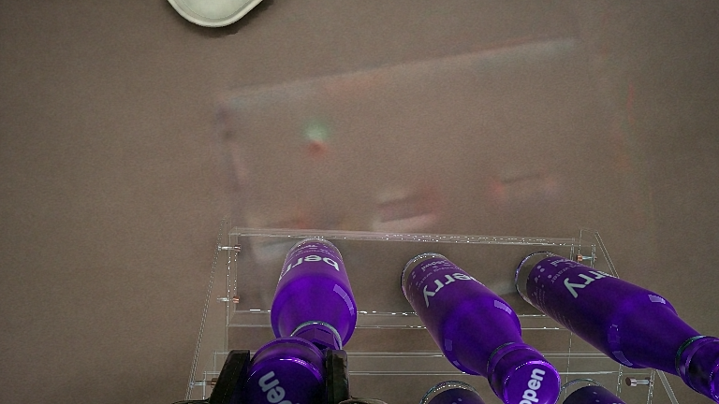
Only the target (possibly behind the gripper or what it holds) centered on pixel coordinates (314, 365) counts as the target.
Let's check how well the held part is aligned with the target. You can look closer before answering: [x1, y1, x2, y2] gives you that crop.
[210, 224, 390, 404]
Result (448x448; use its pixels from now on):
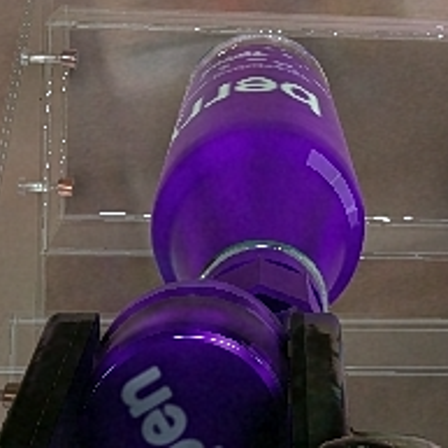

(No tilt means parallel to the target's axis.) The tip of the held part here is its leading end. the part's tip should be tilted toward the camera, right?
yes

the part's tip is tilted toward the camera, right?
no

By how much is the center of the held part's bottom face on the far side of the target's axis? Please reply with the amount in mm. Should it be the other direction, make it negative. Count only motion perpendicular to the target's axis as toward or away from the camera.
-10.7

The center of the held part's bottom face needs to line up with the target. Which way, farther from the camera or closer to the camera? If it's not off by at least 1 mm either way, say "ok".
Farther
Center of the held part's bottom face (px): (195, 381)
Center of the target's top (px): (259, 352)
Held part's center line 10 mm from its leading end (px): (188, 411)
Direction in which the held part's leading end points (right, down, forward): [-0.07, -0.01, 1.00]
